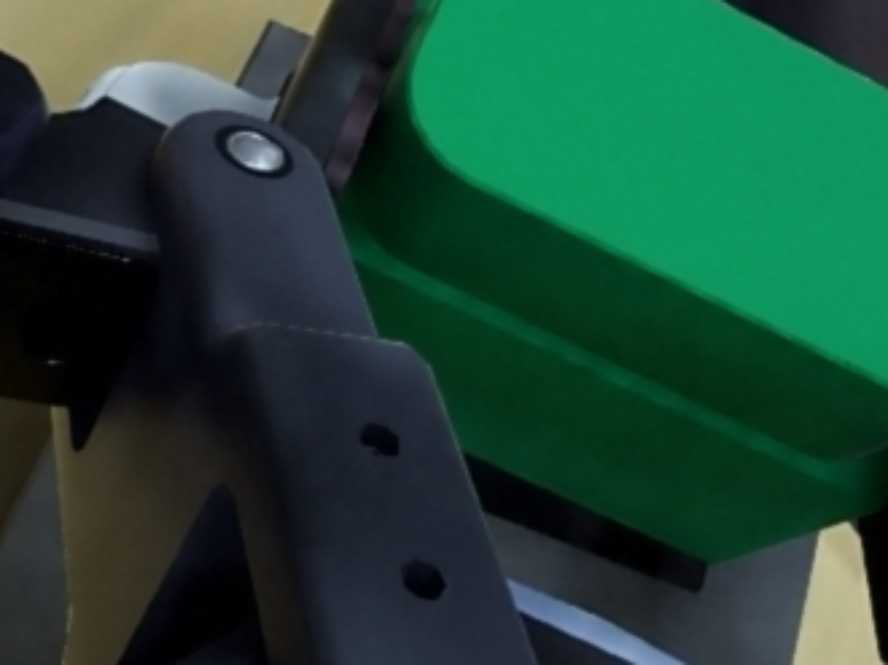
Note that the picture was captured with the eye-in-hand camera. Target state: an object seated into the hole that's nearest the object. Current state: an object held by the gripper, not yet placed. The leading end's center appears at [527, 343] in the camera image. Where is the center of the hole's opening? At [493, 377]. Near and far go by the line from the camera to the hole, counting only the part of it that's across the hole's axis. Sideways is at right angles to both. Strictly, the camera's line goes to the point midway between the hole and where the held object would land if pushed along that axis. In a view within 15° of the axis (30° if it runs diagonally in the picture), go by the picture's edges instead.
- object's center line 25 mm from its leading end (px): [604, 278]
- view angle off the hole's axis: 24°
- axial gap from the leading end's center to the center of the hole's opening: 9 mm
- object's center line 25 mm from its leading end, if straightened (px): [582, 255]
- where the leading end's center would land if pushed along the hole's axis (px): [509, 371]

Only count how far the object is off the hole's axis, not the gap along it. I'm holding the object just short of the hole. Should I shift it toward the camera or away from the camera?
I should shift it toward the camera.

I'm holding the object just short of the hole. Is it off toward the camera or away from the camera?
It's off away from the camera.

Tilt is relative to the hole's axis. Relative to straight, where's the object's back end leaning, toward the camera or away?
It's leaning toward the camera.

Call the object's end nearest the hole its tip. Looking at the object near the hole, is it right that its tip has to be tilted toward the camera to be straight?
Yes

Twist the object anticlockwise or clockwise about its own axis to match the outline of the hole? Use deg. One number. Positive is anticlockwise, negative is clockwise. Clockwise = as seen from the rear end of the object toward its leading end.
1

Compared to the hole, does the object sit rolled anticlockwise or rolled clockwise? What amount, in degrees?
clockwise, 1°

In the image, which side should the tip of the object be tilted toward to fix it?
Right

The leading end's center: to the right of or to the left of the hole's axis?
right
